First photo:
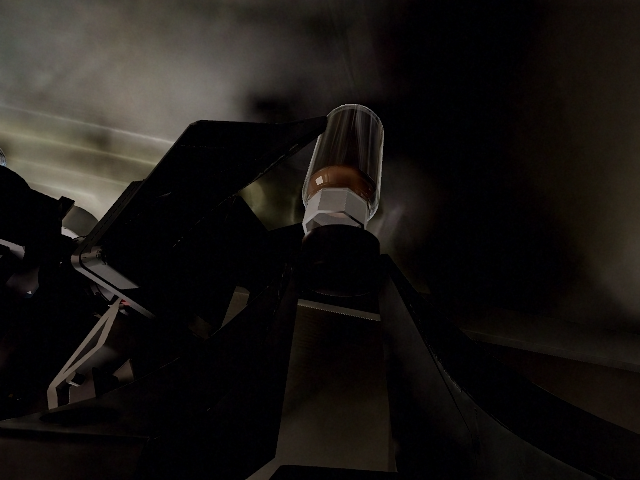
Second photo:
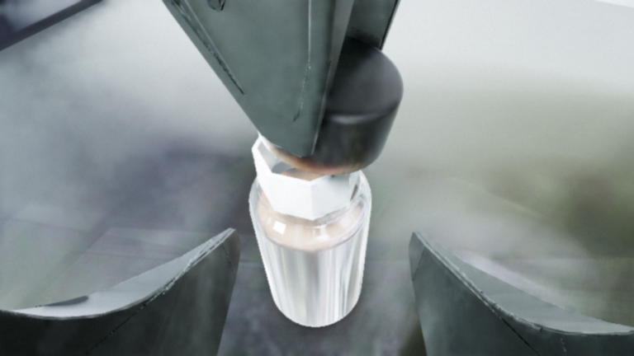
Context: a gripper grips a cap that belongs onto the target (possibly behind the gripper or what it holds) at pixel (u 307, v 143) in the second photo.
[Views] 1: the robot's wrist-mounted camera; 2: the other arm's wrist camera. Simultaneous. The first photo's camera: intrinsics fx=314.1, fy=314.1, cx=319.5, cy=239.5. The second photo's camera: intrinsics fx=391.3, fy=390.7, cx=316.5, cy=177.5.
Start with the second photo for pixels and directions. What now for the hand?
Swing the cap's tail end 10° left, pivoting on its leading end. Shift the cap 4 mm left and 2 mm closer to the camera. Then slide it straight on.
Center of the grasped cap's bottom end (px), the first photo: [340, 245]
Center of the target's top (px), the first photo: [334, 233]
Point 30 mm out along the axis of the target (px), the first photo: [324, 286]
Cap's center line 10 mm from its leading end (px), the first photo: [339, 264]
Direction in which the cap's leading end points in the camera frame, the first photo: [0.10, -0.86, 0.51]
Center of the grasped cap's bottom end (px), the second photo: [321, 126]
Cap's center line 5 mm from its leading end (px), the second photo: [324, 112]
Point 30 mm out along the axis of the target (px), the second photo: [301, 49]
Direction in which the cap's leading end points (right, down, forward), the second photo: [-0.15, 0.64, 0.75]
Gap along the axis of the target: 5 mm
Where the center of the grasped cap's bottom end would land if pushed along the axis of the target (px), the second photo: [322, 138]
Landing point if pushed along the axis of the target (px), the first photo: [342, 238]
